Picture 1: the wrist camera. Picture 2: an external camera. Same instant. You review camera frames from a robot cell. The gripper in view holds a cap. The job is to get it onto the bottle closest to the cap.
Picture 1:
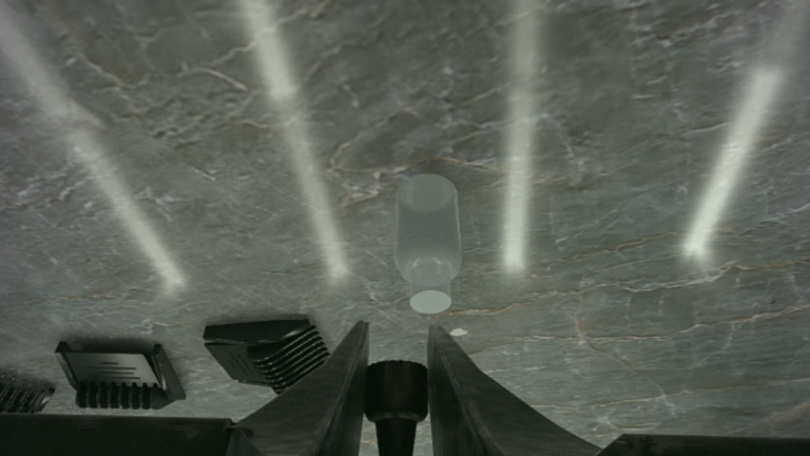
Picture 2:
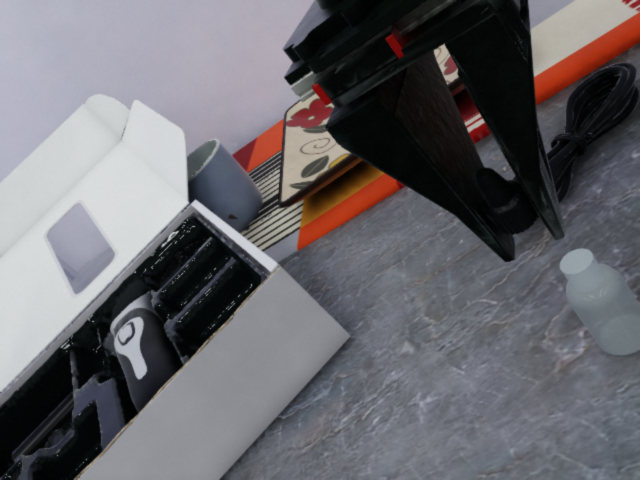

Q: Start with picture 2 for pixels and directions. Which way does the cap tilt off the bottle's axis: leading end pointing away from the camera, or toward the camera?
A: away

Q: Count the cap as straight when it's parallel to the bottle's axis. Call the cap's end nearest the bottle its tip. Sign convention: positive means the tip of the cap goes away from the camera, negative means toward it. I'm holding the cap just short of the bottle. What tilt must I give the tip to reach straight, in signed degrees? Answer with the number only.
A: -11

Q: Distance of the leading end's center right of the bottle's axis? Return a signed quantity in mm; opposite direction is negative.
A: -7

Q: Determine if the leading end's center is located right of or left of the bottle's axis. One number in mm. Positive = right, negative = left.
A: -7

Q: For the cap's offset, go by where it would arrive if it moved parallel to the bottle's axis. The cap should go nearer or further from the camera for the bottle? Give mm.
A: Nearer, 8 mm.

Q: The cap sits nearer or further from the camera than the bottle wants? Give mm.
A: Further, 8 mm.
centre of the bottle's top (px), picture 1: (430, 302)
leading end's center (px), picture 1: (396, 369)
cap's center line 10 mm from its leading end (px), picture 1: (396, 410)
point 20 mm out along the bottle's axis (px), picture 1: (432, 367)
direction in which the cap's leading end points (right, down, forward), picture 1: [0.00, -0.86, 0.50]
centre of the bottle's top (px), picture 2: (575, 261)
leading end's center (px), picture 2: (517, 216)
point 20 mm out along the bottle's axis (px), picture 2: (549, 222)
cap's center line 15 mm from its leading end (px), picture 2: (497, 191)
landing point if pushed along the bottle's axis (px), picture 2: (548, 260)
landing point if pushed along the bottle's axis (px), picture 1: (397, 291)
